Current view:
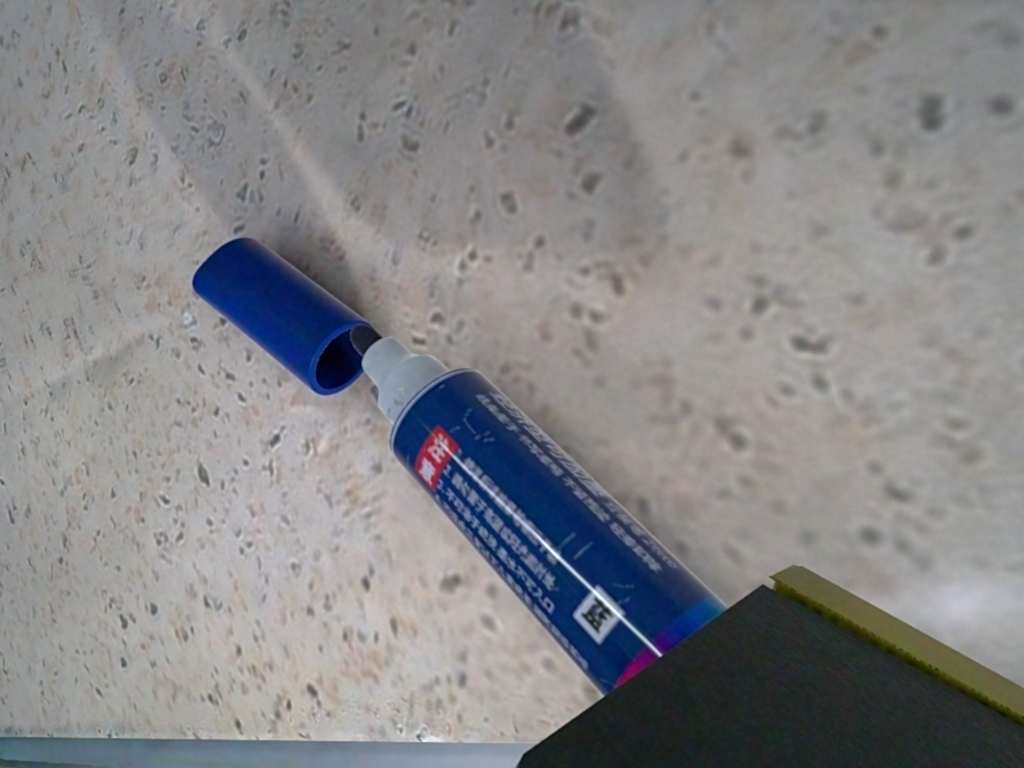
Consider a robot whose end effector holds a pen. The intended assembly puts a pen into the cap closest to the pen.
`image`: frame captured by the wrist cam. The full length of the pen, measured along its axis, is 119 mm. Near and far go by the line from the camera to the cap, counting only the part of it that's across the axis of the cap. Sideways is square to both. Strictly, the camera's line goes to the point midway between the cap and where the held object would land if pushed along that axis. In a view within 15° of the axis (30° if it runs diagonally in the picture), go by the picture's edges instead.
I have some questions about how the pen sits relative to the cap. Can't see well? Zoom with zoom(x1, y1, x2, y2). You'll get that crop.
zoom(240, 190, 560, 510)
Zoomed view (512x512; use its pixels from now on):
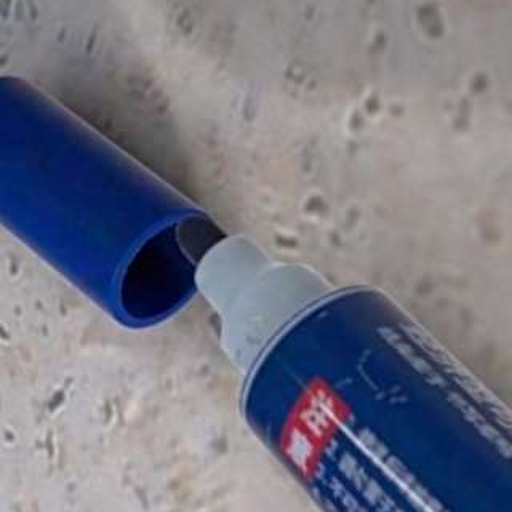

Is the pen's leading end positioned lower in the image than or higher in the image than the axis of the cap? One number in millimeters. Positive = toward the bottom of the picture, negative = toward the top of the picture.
-5.3

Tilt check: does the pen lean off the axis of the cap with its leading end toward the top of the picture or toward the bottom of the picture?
up

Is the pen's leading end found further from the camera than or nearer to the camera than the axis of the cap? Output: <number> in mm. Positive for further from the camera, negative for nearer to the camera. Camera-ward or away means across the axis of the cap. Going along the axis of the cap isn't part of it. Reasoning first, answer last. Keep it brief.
Leading end at (183, 221), cap at (166, 270)
Gap along the axis ≈ 3.8 mm
Pushed straight in, it lands at (160, 203)
Its miss has a component of 46.8 px nearer to the camera
Scale that way ≈ 5.46 px/mm
Offset = 46.8 / 5.46 = 8.6 mm
Final answer: -8.6

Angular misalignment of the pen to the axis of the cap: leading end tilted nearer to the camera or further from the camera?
further

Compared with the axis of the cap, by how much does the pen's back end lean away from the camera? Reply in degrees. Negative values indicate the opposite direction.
-4
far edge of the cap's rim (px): (191, 289)
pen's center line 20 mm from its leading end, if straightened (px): (318, 323)
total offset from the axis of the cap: 10.1 mm
